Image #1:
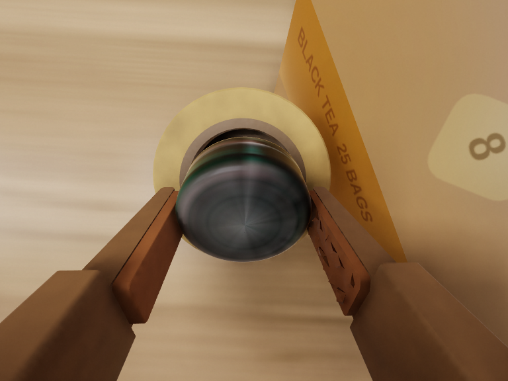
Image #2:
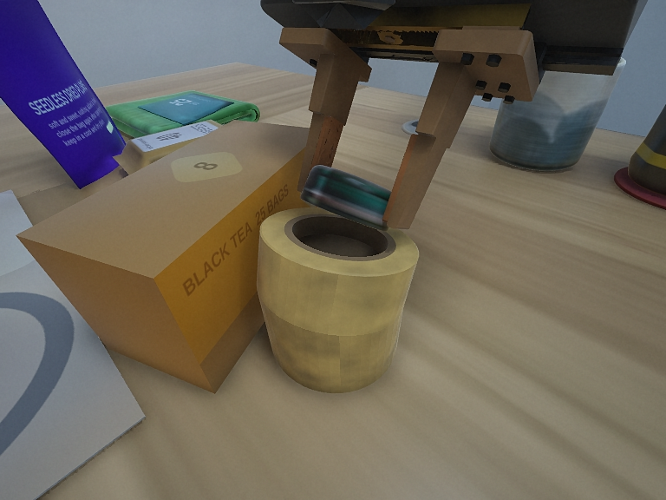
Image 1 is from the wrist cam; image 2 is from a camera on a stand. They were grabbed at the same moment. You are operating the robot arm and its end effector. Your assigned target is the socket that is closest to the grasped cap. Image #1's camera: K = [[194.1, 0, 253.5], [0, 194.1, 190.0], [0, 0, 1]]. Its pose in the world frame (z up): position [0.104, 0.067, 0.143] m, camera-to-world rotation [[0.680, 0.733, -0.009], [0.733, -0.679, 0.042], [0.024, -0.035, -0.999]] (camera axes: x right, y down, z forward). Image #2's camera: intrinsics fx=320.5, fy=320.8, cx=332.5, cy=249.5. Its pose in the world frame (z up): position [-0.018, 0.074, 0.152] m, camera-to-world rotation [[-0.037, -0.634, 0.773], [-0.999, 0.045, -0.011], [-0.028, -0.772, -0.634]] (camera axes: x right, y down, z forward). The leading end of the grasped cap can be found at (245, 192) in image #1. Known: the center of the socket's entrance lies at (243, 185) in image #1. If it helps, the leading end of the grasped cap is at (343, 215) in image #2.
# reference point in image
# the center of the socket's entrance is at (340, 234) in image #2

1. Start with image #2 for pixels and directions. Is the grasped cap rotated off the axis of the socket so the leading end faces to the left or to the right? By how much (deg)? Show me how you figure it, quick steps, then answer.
Leading end at (343, 215)
10 mm back along its center line: (351, 193)
If it were straight, that would be at (347, 193)
The difference has a component of 4.4 px to the right
At about 2.3 px/mm, that's 4.4 / 2.3 = 1.9 mm
Its back end leans asin(1.9 / 10) = 11° that way, so its leading end points to the left
Final answer: 11° left
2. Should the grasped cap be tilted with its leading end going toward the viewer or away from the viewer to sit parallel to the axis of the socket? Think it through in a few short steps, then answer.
If it were straight, the grasped cap would be seen about 71° from end-on
It's seen about 88° from end-on
Its back end leans 88 - 71 = 17° away from the viewer, so its leading end points toward the viewer
Final answer: away
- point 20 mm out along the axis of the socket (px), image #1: (243, 200)
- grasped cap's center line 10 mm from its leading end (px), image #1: (245, 210)
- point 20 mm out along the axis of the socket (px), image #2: (348, 191)
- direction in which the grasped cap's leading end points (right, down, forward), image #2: [-0.36, 0.92, 0.15]
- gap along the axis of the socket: 8.9 mm
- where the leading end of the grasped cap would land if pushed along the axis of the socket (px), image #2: (340, 233)
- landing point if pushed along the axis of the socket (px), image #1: (245, 186)
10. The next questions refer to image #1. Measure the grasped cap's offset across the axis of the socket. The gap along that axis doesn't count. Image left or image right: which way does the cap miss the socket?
Image right
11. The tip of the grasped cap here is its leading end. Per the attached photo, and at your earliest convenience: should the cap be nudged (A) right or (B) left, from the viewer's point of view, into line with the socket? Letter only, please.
B
